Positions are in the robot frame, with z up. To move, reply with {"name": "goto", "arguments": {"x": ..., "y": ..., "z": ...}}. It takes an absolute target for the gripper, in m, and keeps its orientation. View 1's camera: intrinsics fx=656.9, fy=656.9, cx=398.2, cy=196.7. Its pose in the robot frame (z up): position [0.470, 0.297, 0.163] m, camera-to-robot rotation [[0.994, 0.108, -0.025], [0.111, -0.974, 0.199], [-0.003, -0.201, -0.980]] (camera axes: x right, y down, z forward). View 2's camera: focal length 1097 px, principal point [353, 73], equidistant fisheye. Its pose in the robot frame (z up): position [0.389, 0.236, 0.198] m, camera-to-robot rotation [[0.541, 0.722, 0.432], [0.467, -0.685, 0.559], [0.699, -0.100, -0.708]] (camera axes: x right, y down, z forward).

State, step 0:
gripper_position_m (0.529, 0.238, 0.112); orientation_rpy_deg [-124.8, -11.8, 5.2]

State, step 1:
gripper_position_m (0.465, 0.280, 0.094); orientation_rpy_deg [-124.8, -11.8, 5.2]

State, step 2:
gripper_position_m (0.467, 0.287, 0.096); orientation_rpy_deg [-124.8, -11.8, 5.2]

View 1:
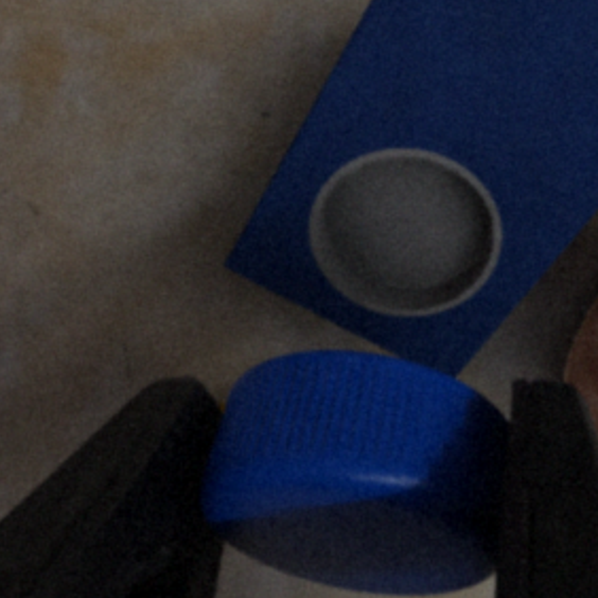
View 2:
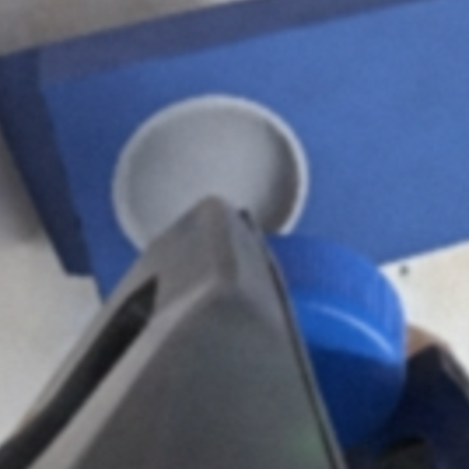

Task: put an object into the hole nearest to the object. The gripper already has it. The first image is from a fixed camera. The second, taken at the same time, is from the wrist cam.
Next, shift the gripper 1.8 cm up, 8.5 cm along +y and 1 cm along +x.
{"name": "goto", "arguments": {"x": 0.477, "y": 0.372, "z": 0.114}}

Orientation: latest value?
[-124.8, -11.8, 5.2]
